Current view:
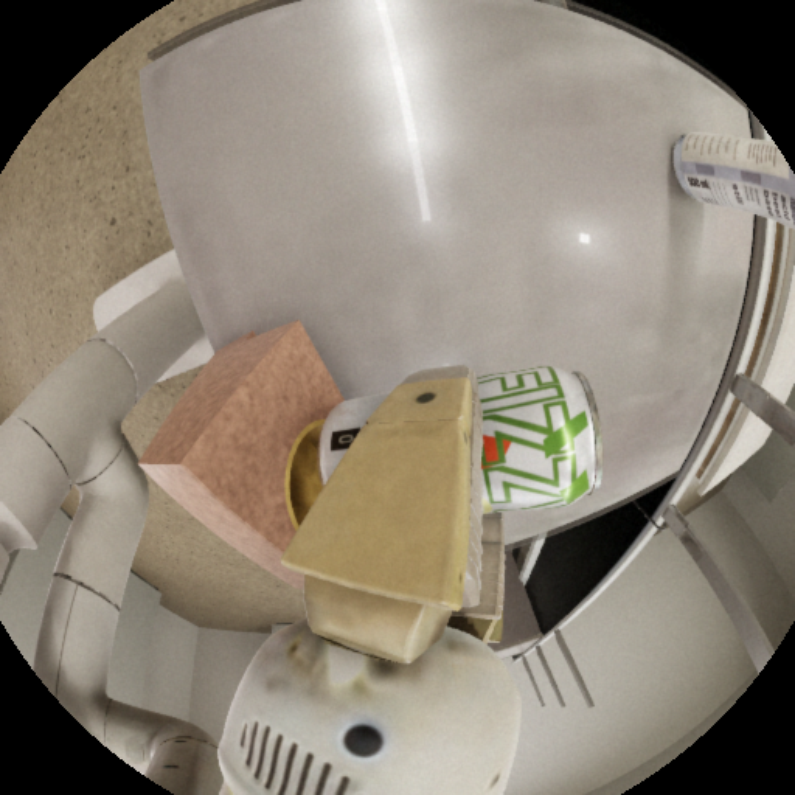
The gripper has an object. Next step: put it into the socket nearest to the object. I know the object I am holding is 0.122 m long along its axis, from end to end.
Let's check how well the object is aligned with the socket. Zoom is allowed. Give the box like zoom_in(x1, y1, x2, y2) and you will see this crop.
zoom_in(220, 310, 690, 780)
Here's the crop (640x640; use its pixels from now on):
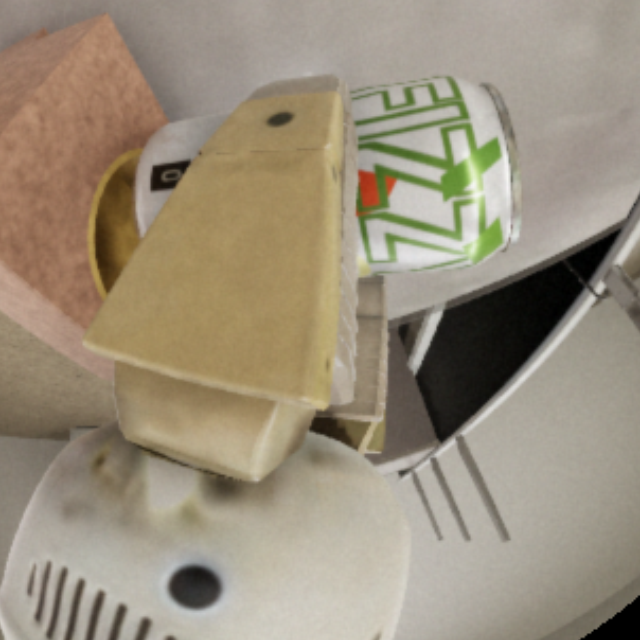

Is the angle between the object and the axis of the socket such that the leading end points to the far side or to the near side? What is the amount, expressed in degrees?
1° to the near side

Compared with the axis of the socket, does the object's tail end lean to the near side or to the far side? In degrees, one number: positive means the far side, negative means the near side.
1

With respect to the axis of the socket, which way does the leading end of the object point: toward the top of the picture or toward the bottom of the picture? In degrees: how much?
1° down

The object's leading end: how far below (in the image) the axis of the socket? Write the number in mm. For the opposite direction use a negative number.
-12.8

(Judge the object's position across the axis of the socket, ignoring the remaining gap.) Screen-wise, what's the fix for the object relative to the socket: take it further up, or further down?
Take it further down on the screen.

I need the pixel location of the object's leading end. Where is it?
[167, 207]

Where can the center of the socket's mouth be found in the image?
[152, 239]

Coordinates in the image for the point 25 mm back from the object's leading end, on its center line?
[224, 201]

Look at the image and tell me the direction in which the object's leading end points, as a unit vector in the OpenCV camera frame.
[-0.92, 0.17, 0.36]

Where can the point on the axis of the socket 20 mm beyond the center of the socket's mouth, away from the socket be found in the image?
[194, 238]

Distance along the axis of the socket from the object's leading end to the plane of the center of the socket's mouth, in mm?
9.0 mm

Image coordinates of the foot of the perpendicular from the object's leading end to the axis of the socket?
[170, 239]

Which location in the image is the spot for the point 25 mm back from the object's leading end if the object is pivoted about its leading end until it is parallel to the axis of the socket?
[224, 203]

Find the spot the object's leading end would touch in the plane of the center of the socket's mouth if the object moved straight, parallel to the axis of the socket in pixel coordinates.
[148, 208]
